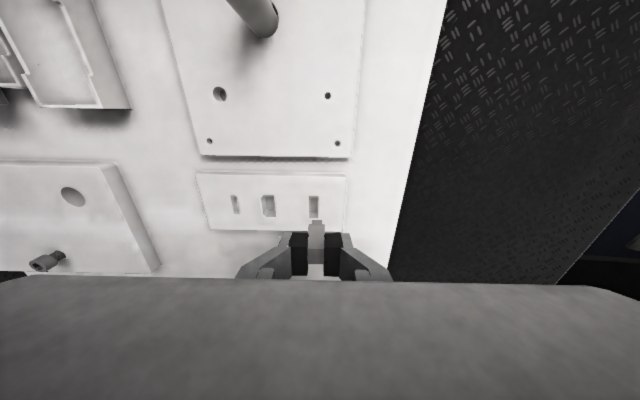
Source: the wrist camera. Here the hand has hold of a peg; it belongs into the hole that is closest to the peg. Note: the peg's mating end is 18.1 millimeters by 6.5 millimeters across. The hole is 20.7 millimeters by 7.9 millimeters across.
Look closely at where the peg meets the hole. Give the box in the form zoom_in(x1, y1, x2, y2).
zoom_in(240, 180, 350, 290)
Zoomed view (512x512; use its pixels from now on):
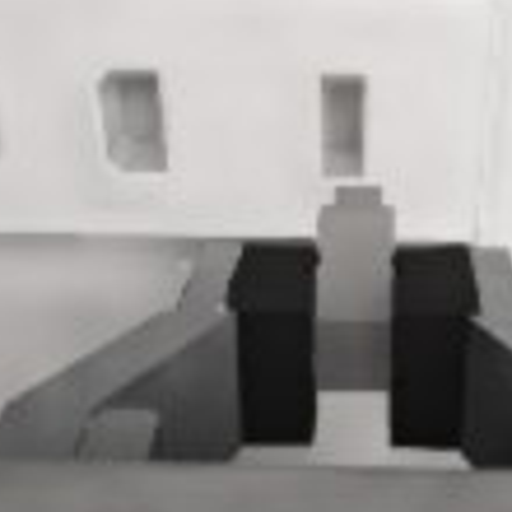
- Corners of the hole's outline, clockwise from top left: (319, 74), (365, 75), (364, 178), (320, 177)
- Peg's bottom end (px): (358, 245)
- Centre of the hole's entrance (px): (342, 128)
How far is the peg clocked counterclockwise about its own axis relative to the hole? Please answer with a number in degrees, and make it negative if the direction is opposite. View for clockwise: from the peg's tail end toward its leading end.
1
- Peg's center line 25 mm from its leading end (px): (353, 353)
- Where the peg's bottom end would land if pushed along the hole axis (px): (363, 128)
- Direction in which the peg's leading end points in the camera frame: [0.01, -0.33, 0.94]
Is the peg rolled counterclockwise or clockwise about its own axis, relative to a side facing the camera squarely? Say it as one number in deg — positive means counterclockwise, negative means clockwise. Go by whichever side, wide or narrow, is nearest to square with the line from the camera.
2
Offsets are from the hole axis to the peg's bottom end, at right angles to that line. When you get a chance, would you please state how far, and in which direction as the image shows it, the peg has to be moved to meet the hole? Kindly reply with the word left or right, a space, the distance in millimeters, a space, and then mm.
left 4 mm
